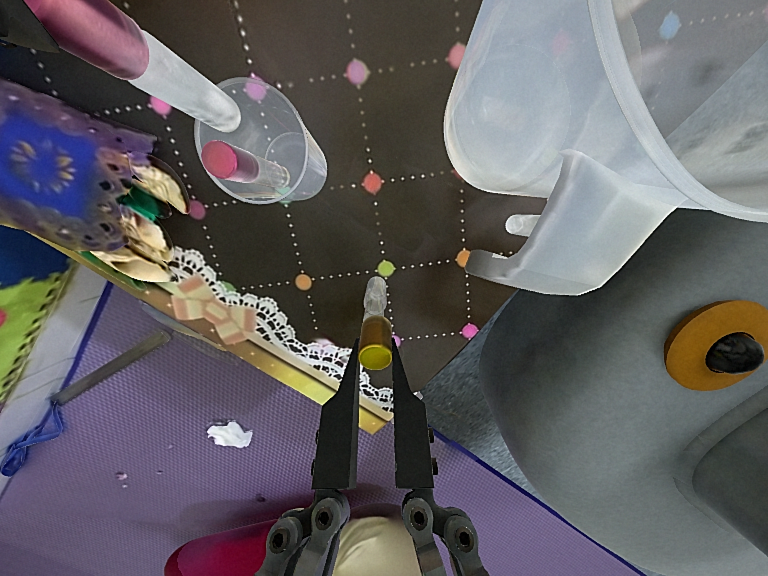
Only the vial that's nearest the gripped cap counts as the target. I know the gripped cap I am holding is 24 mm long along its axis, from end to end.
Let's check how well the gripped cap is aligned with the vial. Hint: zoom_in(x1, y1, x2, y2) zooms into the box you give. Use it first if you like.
zoom_in(330, 270, 430, 370)
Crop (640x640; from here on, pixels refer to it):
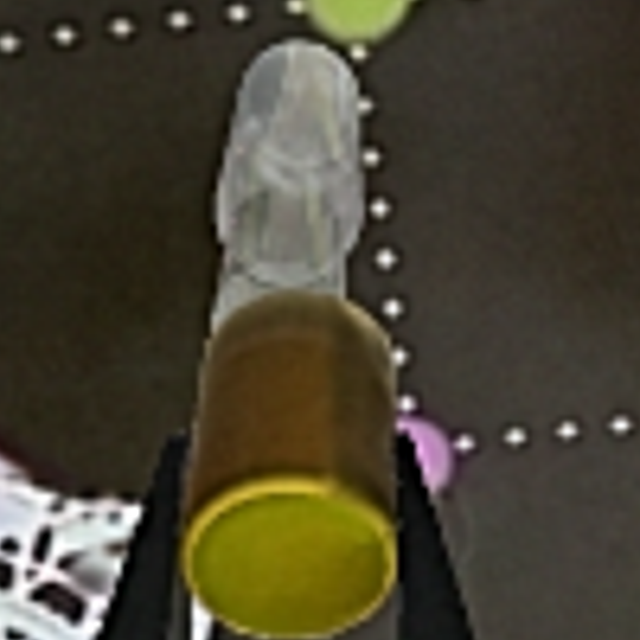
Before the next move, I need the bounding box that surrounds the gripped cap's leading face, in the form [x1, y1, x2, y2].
[203, 290, 394, 442]
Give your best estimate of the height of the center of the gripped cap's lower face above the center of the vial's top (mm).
10.3
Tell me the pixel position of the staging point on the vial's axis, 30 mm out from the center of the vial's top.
(267, 489)
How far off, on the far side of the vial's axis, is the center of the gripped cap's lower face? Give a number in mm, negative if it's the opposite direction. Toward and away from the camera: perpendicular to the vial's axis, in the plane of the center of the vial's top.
-0.5
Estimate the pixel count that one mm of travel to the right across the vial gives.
10.6
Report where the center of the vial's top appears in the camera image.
(279, 322)
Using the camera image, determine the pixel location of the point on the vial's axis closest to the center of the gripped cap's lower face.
(275, 371)
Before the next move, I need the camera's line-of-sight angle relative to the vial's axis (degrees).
25
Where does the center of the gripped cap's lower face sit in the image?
(298, 368)
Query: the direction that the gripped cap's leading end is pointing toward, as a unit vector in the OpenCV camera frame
[0.00, -0.49, 0.87]
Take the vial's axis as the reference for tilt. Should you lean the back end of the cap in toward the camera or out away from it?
toward
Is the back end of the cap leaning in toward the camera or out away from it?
away
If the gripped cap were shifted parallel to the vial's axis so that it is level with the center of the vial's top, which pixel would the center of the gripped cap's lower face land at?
(301, 318)
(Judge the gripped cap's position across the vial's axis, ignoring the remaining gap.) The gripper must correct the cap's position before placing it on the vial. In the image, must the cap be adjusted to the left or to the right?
To the left
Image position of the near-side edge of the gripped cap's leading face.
(304, 289)
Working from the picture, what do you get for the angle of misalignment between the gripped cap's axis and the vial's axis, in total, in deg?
12
